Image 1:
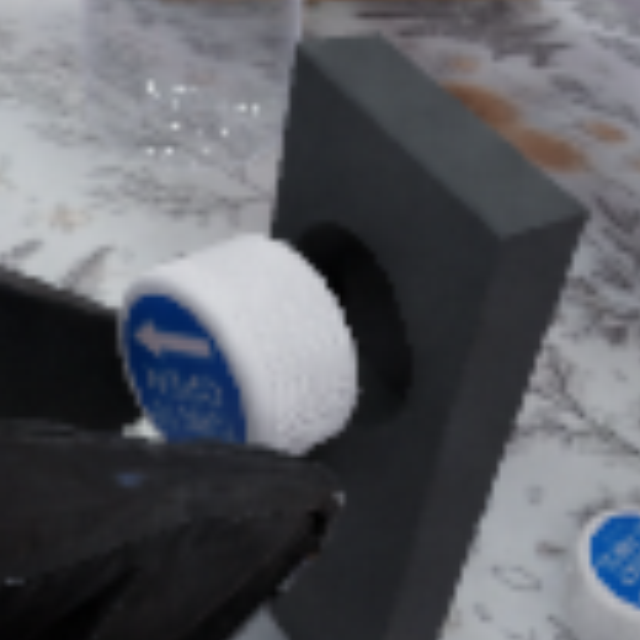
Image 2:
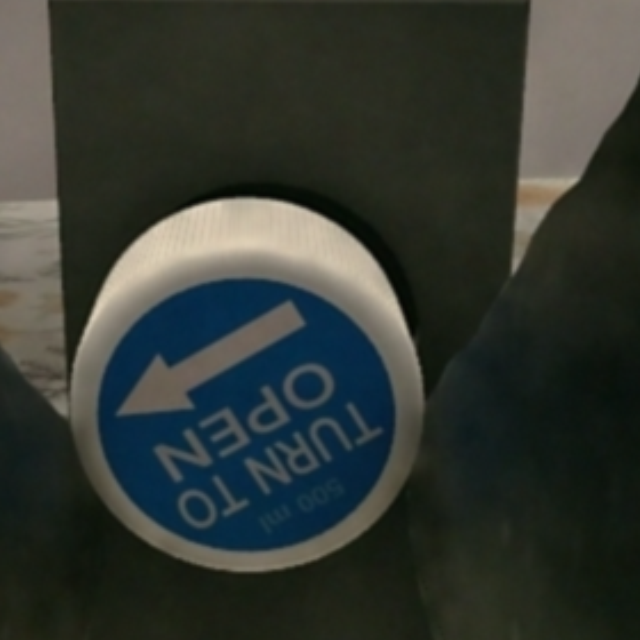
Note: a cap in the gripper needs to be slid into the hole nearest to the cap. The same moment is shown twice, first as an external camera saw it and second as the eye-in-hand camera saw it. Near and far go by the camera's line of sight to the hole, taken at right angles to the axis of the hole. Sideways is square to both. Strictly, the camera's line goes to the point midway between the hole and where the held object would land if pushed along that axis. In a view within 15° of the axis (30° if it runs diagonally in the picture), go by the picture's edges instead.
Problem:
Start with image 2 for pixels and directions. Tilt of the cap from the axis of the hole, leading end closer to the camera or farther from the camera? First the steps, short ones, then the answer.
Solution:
Leading end at (246,348)
10 mm back along its center line: (245,391)
If it were straight, that would be at (226,392)
The difference has a component of 8.0 px closer to the camera
At about 10.27 px/mm, that's 8.0 / 10.27 = 0.8 mm
Its tail end leans asin(0.8 / 10) = 5° that way, so its leading end points farther from the camera
=> farther
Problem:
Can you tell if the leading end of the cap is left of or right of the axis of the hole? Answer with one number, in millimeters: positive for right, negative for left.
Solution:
-0.9
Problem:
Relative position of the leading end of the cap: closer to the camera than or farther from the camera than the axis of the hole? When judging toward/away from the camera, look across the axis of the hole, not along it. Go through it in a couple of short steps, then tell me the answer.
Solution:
Image 2: leading end at (246,348), hole at (266,326)
Image 1: leading end at (283,337), hole at (345,326)
Let g be the gap along the axis, d the offset away from image 2's camera, and s the offset to the right in image 2
s ≈ -0.9 mm
In image 2 it looks 2.6 mm out along the axis: 0.4 g + 0.92 d + 0.01 s = 2.6
In image 1 it looks 8.4 mm out along the axis: 0.88 g + 0.45 d - 0.15 s = 8.4
Solving: g = 10.2 mm, d = -1.6 mm
=> closer
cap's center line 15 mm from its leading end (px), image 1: (186,383)
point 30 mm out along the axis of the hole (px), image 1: (137,396)
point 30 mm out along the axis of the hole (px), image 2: (206,466)
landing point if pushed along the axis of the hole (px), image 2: (263,311)
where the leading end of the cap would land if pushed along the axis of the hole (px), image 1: (346,316)
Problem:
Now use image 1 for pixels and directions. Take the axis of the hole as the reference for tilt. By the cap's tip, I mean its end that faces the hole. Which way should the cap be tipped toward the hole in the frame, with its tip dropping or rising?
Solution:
dropping
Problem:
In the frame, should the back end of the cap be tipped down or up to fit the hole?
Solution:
up
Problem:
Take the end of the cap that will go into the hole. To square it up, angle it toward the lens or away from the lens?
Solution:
Toward the lens
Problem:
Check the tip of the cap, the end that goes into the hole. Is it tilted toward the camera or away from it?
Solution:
Away from it
